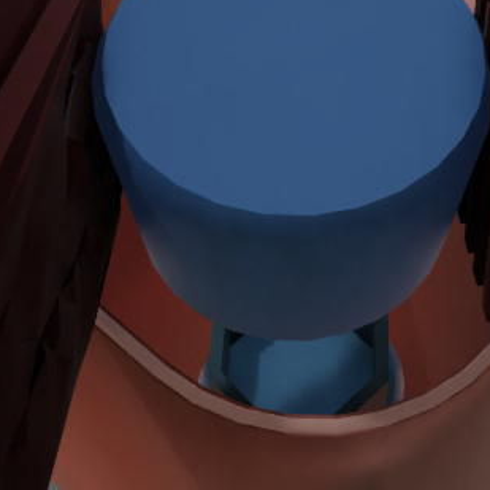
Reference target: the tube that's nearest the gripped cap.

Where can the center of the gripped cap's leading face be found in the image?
(295, 206)
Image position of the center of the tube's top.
(300, 342)
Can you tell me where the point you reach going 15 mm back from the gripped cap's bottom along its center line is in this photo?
(295, 102)
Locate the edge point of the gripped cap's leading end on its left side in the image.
(144, 209)
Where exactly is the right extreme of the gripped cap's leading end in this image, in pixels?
(443, 203)
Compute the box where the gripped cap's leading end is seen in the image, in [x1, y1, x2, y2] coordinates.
[144, 88, 443, 347]
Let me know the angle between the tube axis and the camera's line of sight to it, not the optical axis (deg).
27
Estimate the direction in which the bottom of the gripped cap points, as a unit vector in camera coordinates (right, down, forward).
[-0.05, 0.59, 0.81]
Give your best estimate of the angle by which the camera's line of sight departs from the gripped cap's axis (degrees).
30
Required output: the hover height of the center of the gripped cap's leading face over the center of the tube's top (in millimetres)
28.8
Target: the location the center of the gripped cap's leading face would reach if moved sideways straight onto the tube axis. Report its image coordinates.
(296, 189)
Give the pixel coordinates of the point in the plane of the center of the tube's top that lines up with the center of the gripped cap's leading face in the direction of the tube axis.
(298, 358)
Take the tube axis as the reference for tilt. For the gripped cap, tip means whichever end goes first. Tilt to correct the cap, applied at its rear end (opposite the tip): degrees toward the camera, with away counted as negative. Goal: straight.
-4°
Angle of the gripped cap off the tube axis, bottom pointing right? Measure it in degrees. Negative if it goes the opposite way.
-1
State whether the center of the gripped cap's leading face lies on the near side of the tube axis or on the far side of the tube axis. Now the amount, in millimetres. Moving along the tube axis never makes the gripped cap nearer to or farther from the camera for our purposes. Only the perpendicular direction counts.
1.8 mm to the near side
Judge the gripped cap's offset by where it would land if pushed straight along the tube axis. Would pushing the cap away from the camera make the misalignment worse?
No
